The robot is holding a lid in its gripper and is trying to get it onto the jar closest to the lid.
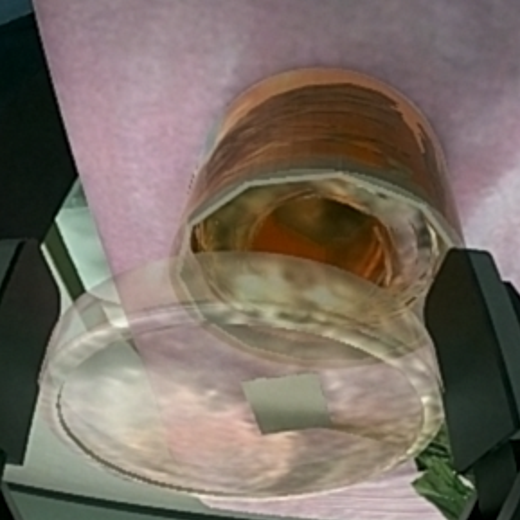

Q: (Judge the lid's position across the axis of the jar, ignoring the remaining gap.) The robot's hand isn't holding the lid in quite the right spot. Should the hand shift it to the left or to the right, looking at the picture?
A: It should shift it to the right.

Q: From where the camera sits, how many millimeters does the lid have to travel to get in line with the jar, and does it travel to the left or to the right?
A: 16.5 mm, to the right

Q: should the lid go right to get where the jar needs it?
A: yes

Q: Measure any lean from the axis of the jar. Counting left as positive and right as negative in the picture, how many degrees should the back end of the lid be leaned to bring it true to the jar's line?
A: 6°

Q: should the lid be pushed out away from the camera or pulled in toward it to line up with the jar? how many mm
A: pushed out away from the camera, 5.3 mm

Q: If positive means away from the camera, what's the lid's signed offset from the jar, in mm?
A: -5.3 mm

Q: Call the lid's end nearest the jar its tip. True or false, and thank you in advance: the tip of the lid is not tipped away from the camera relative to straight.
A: False
